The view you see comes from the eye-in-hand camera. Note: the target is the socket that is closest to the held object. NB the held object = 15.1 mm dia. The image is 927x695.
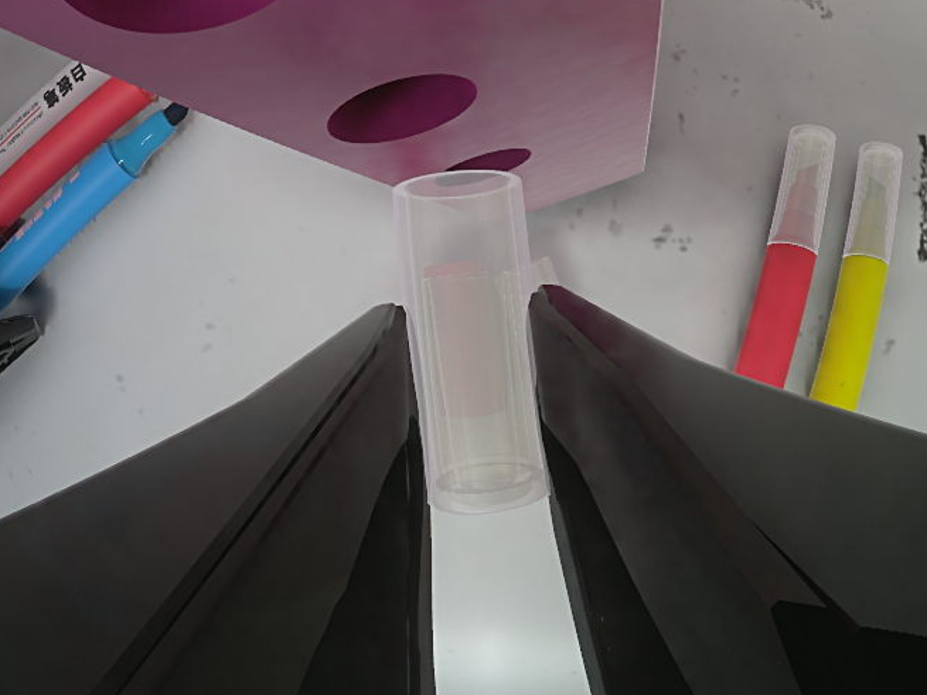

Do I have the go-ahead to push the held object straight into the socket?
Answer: Not yet. Swing the held object's rear end 11° right, pivoting on its leading end. Shift the held object 3.5 mm left and 8.6 mm towards the camera. Then slide it straight in.
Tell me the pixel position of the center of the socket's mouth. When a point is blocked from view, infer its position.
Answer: (403, 112)
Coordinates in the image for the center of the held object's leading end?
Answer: (456, 185)
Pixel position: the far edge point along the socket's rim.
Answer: (411, 136)
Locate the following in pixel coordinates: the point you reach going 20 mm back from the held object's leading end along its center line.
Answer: (473, 357)
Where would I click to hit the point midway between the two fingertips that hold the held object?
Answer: (473, 347)
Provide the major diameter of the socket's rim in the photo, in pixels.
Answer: 154
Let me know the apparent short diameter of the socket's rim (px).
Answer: 58
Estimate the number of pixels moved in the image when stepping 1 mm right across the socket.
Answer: 9.4
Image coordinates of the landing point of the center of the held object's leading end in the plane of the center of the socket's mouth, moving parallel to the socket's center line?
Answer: (440, 129)
